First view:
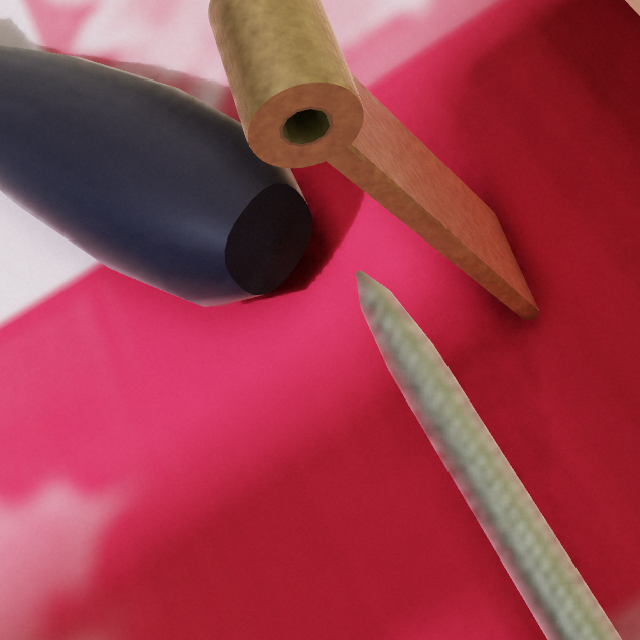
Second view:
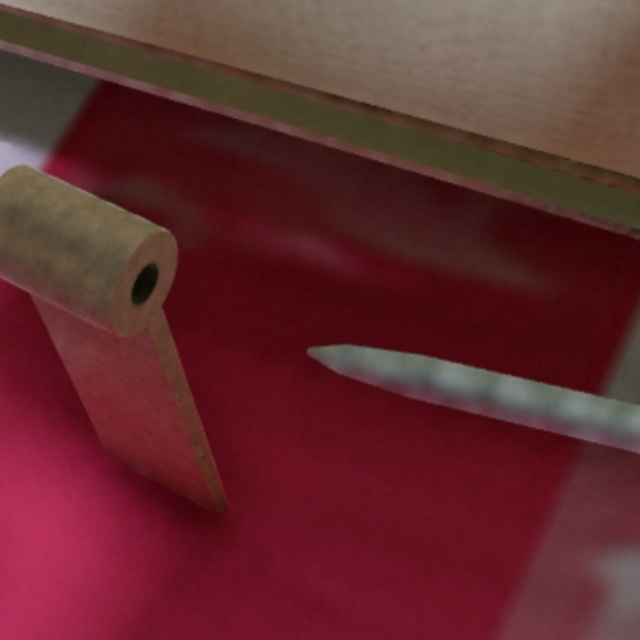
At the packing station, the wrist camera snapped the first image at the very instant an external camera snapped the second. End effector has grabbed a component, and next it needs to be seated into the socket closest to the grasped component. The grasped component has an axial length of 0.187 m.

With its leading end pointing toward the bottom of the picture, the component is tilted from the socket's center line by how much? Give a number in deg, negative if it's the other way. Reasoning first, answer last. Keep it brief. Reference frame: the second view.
Leading end at [308, 351]
30 mm back along its center line: [585, 416]
If it were straight, that would be at [561, 472]
The difference has a component of 61.0 px toward the top of the picture
At about 10.22 px/mm, that's 61.0 / 10.22 = 6.0 mm
Its back end leans asin(6.0 / 30) = 12° that way, so its leading end points toward the bottom of the picture
=> 12

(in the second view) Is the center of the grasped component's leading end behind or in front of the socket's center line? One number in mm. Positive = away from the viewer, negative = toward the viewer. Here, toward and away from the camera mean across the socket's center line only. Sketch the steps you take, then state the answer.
The second view: leading end at [308, 351], socket at [144, 284]
The first view: leading end at [359, 272], socket at [306, 126]
Let g be the gap along the axis, d the offset away from the second view's camera, and s the offset downward in the second view
s ≈ -1.2 mm
In the second view it looks 18.7 mm out along the axis: 0.89 g + 0.45 d = 18.7
In the first view it looks 0.0 mm across the axis (right is positive): 0.71 d - 0.7 s = 0.0
Solving: g = 21.6 mm, d = -1.2 mm
=> -1.2

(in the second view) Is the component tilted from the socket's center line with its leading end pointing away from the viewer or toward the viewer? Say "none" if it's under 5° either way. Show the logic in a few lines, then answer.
If it were straight, the component would be seen about 69° from end-on
It's seen about 70° from end-on
Its back end leans 70 - 69 = 1° away from the viewer, so its leading end points toward the viewer
=> none
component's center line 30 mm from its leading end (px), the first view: [505, 509]
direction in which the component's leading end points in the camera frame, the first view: [-0.43, -0.63, 0.65]
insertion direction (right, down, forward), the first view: [-0.32, -0.76, 0.56]
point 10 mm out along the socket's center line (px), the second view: [218, 320]
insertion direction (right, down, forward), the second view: [-0.80, -0.46, 0.38]
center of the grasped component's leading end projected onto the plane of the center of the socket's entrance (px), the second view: [145, 272]
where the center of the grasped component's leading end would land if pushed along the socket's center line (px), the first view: [302, 116]
